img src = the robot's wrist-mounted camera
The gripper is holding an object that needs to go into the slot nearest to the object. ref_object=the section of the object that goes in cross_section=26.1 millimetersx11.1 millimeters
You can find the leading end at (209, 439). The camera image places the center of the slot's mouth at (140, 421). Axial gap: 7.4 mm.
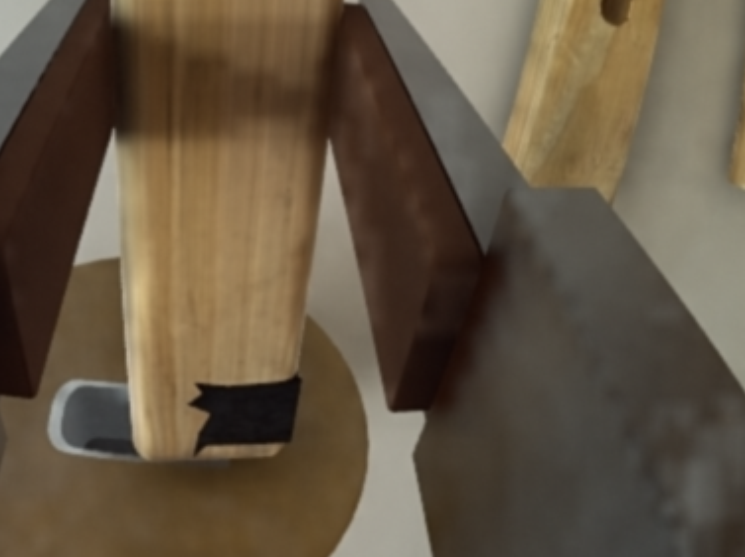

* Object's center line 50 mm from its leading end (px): (218, 203)
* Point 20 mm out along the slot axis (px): (133, 366)
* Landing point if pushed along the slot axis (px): (208, 456)
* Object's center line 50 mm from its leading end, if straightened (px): (217, 252)

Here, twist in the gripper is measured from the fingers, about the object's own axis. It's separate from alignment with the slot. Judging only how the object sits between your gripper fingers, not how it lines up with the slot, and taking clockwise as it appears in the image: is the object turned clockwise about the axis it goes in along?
No

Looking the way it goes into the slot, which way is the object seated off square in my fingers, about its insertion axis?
Counterclockwise

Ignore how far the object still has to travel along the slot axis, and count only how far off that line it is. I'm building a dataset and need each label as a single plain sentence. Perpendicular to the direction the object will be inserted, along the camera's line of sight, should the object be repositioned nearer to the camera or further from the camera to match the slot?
It should be repositioned further from the camera.

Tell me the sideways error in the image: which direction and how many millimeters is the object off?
Right, 12.1 mm

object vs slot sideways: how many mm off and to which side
12.1 mm, right

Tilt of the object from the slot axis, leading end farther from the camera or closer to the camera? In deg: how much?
Closer, 11°

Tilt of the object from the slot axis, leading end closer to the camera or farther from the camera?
Closer

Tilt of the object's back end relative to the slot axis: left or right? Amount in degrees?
Right, 1°

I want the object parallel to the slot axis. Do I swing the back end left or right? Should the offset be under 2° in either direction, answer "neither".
neither

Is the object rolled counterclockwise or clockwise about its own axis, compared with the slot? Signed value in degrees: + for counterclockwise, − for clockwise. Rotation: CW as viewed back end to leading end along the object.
7

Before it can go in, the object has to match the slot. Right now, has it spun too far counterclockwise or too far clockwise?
counterclockwise

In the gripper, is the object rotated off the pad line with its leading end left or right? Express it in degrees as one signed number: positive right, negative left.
0
